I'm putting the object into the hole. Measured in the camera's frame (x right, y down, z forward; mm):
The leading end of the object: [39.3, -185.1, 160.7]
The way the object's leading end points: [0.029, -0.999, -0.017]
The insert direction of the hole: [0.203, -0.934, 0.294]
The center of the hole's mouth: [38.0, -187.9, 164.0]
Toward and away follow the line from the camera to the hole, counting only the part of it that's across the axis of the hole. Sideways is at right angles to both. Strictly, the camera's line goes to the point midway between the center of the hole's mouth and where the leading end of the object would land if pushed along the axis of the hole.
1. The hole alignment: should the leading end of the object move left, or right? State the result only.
left

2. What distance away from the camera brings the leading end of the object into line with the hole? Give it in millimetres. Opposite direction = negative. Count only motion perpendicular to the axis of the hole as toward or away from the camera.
2.6

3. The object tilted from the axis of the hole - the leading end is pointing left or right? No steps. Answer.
left

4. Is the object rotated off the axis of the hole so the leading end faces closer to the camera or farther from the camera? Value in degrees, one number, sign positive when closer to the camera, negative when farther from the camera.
18
